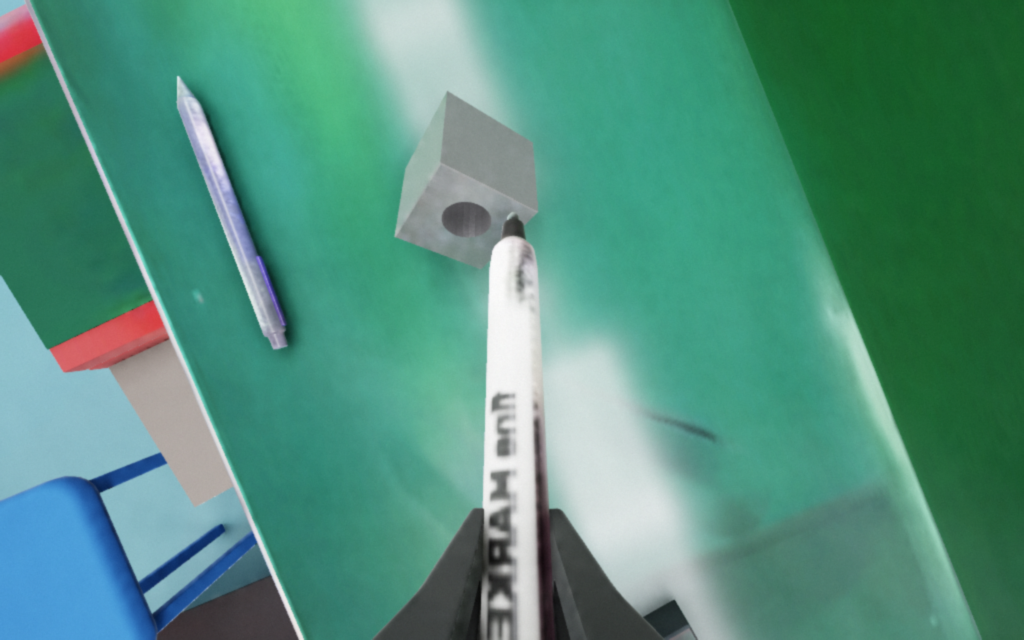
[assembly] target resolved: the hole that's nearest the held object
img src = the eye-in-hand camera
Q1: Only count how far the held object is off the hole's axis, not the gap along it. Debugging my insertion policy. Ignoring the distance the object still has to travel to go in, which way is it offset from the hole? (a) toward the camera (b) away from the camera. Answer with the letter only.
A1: a

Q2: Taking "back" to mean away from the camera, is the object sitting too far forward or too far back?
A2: too far forward

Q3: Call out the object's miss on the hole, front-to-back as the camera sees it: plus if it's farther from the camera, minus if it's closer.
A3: -8 mm

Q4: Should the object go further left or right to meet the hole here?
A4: left
